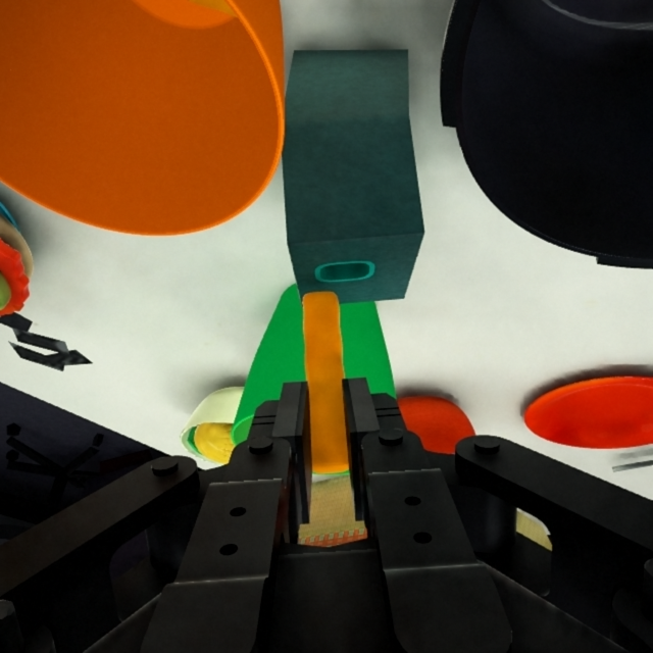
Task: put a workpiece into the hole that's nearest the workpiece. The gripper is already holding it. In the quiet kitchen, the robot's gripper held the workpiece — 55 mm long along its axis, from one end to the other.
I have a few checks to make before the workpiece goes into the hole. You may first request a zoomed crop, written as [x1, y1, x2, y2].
[240, 250, 430, 440]
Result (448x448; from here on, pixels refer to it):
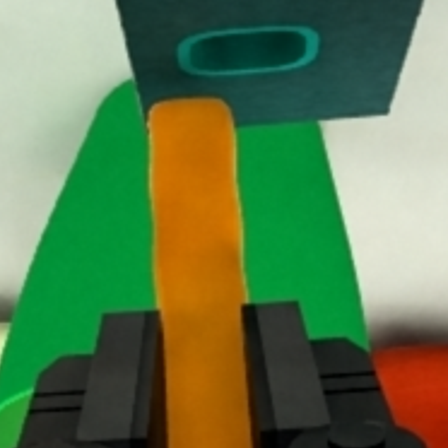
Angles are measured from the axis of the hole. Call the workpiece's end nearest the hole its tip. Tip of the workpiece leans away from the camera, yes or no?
Yes
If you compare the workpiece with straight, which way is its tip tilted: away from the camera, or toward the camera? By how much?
Away from the camera, 13 degrees
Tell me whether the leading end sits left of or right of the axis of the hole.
Left
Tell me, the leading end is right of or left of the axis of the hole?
Left
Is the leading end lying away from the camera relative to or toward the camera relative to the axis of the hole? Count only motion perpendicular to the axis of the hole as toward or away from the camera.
Away
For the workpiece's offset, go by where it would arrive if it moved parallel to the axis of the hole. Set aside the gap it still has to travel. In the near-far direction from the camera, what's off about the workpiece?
It's too far from the camera.
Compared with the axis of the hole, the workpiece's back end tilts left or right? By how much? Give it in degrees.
0°
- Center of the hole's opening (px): (247, 51)
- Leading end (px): (189, 112)
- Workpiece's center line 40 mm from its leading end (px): (206, 395)
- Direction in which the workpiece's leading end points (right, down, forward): [-0.06, -0.88, 0.48]
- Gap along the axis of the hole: 6.3 mm
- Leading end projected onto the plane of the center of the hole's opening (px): (185, 68)
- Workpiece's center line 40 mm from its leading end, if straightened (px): (212, 411)
